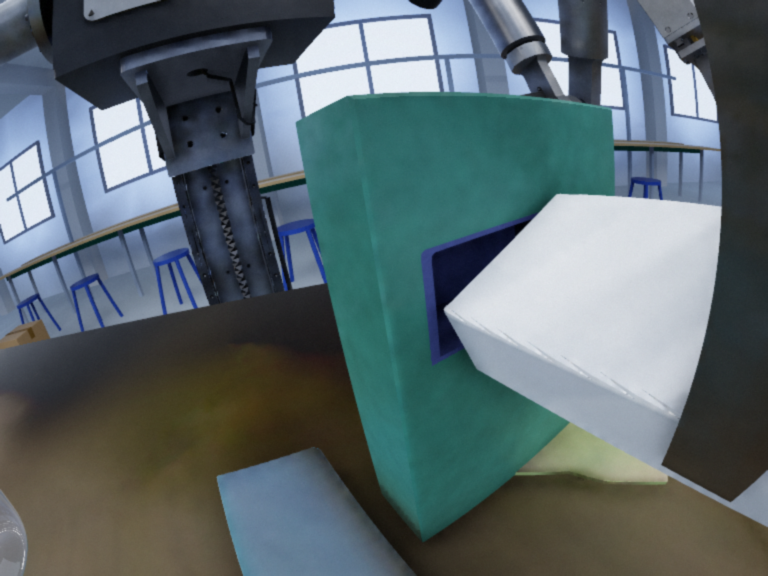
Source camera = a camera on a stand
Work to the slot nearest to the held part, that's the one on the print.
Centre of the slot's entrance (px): (514, 272)
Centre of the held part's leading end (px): (520, 274)
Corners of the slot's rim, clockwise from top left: (430, 253), (566, 207), (563, 285), (440, 357)
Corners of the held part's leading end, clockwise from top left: (554, 190), (572, 250), (474, 367), (440, 308)
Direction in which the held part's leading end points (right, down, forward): [-0.48, -0.20, 0.86]
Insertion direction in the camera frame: [-0.52, -0.27, 0.81]
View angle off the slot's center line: 55°
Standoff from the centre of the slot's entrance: 2.2 mm
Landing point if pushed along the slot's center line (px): (512, 272)
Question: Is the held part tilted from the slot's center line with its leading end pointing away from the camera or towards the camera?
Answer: Away
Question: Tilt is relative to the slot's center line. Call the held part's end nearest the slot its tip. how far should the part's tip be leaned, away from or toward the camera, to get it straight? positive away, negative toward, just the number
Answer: -4°
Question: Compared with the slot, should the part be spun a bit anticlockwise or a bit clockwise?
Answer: clockwise
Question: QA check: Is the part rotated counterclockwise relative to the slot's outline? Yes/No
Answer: Yes
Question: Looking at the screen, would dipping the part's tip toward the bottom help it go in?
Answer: No
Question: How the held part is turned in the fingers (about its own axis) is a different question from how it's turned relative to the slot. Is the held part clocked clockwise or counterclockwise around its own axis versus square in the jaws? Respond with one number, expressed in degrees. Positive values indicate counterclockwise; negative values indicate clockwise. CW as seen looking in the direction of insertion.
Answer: 1
